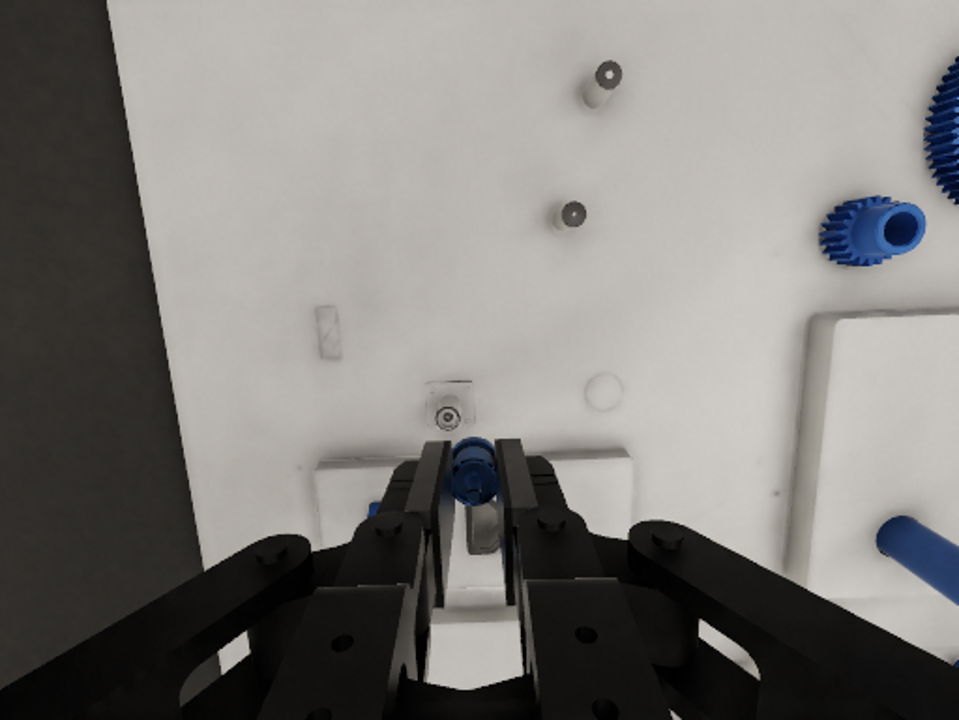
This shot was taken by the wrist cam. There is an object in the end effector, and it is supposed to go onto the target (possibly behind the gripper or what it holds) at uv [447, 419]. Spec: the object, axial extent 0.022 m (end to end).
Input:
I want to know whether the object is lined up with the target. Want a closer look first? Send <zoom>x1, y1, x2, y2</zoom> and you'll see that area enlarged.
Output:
<zoom>380, 360, 570, 550</zoom>
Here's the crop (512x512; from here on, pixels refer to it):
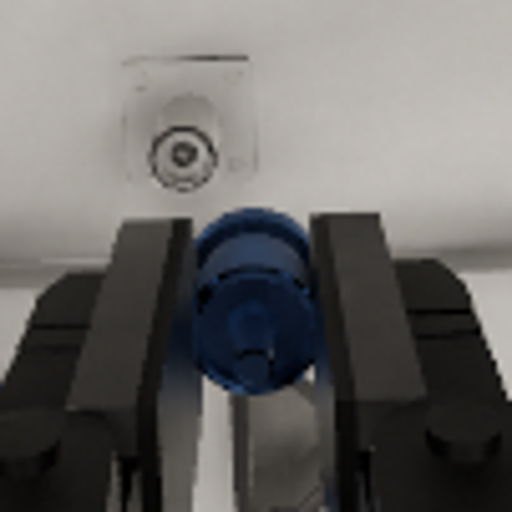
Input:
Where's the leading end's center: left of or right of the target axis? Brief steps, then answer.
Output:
Leading end at [254, 269], target at [182, 159]
Gap along the axis ≈ 24.6 mm
Pushed straight on, it lands at [254, 190]
Its miss has a component of 74.7 px right
Scale that way ≈ 8.05 px/mm
Offset = 74.7 / 8.05 = 9.3 mm
Final answer: right
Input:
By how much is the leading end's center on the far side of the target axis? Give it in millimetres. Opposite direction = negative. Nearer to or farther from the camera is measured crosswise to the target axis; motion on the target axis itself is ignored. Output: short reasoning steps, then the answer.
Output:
Leading end at [254, 269], target at [182, 159]
Gap along the axis ≈ 24.6 mm
Pushed straight on, it lands at [254, 190]
Its miss has a component of 23.9 px away from the camera
Scale that way ≈ 7.67 px/mm
Offset = 23.9 / 7.67 = 3.1 mm
Final answer: 3.1
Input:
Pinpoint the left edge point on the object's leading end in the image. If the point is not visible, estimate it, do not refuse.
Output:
[186, 263]
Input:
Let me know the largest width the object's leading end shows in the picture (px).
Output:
136 px
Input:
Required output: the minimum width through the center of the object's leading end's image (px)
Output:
126 px
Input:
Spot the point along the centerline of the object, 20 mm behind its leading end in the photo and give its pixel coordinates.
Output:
[252, 357]
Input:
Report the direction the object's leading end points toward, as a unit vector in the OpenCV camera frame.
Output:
[0.00, -0.19, 0.98]
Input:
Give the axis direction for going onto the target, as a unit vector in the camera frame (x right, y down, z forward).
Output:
[-0.01, -0.20, 0.98]
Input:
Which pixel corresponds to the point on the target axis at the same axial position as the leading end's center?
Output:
[169, 234]
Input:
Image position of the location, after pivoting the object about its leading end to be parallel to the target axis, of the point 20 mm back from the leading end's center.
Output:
[253, 358]
